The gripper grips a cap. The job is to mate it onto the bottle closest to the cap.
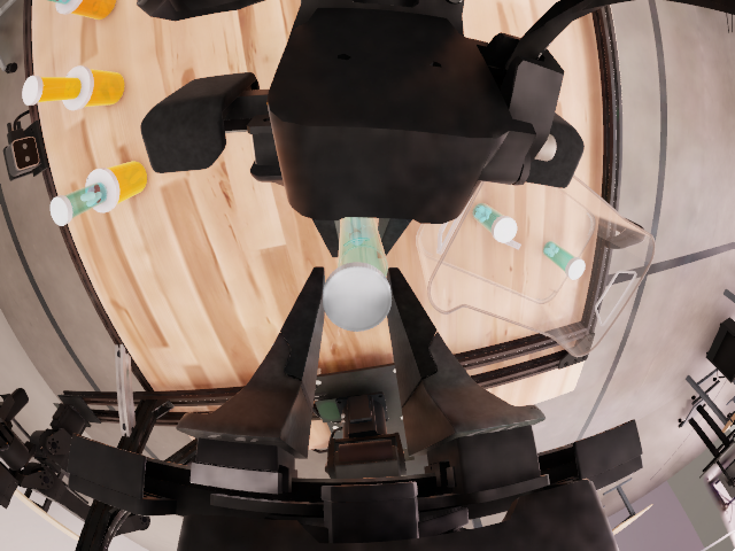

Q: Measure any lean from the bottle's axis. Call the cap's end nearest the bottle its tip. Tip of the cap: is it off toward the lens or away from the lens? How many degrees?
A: Away from the lens, 10°
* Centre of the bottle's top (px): [362, 268]
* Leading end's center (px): [356, 294]
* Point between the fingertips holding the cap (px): [355, 275]
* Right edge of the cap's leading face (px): [390, 290]
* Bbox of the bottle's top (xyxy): [337, 245, 387, 290]
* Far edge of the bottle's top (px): [365, 290]
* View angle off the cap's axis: 20°
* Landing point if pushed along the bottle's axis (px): [354, 269]
